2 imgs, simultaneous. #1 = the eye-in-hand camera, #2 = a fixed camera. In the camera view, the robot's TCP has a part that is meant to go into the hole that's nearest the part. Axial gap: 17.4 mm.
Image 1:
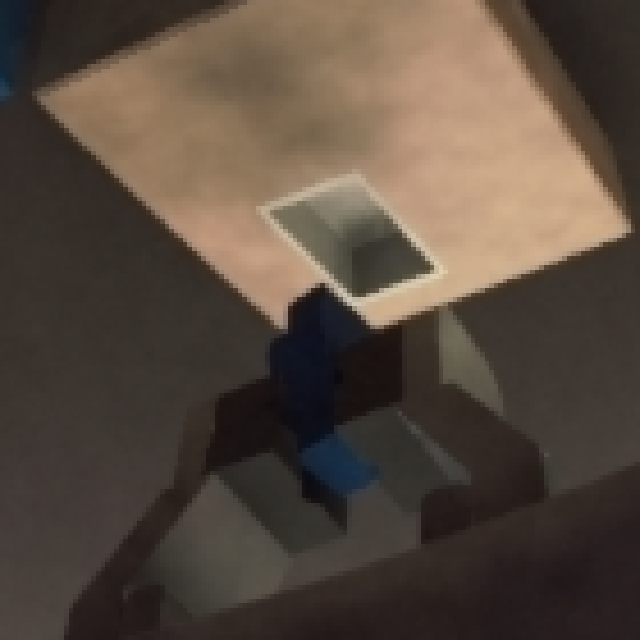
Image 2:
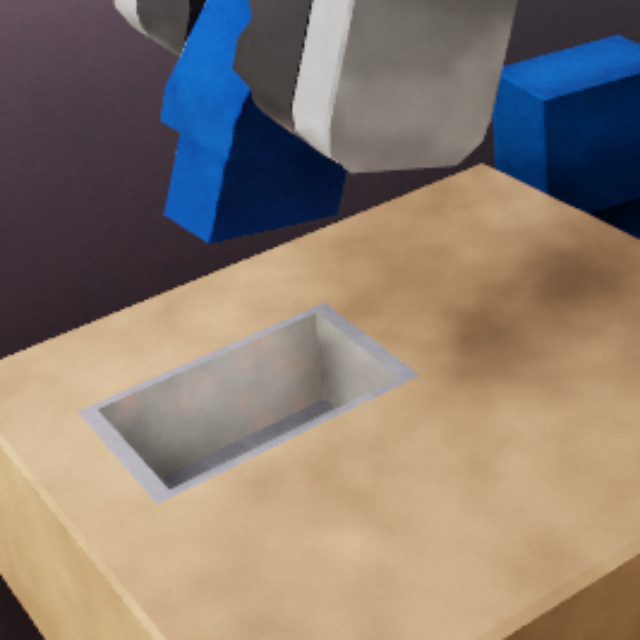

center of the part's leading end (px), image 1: (348, 331)
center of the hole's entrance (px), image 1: (355, 242)
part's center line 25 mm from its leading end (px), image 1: (345, 457)
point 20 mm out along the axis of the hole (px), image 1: (363, 354)
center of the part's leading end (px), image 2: (253, 214)
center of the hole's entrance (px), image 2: (249, 393)
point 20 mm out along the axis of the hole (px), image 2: (229, 201)
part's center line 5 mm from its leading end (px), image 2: (263, 164)
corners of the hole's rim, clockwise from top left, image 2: (94, 410), (316, 312), (404, 375), (169, 489)
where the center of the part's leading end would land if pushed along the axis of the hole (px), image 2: (270, 378)
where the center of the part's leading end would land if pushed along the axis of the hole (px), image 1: (342, 234)

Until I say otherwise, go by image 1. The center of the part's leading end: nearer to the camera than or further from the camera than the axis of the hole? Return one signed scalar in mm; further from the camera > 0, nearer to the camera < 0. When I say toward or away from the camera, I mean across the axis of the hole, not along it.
-2.2

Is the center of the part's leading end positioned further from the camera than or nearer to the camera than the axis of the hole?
nearer

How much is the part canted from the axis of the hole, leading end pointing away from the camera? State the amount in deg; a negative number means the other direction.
17

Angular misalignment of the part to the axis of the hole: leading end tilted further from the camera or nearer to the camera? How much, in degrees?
further, 17°

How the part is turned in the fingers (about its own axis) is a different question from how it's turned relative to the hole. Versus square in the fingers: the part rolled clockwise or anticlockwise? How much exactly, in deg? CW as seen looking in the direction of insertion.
anticlockwise, 12°

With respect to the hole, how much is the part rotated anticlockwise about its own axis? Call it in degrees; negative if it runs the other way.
12

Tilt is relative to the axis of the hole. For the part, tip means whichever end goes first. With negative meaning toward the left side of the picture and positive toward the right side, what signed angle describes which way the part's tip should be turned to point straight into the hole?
-3°
